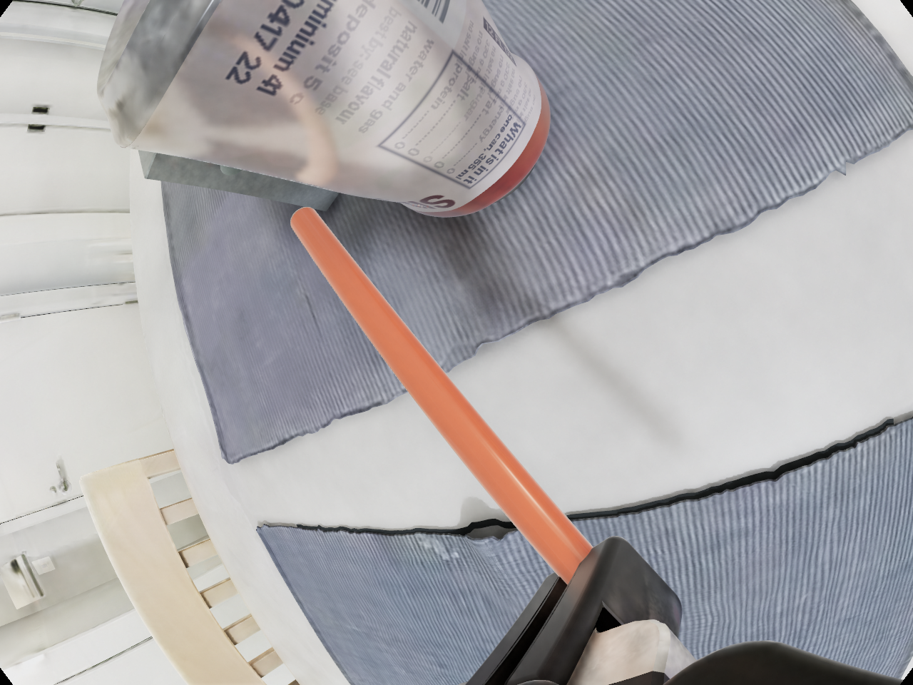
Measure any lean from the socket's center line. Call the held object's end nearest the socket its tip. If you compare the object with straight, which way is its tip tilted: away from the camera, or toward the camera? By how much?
Away from the camera, 9.5 degrees

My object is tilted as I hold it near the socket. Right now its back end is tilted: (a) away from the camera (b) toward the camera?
b

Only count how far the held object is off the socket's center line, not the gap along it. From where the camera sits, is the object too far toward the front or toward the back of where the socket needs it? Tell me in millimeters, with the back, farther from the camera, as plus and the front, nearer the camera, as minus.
-5.1 mm

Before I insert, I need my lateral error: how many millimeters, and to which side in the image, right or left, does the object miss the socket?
8.9 mm, right
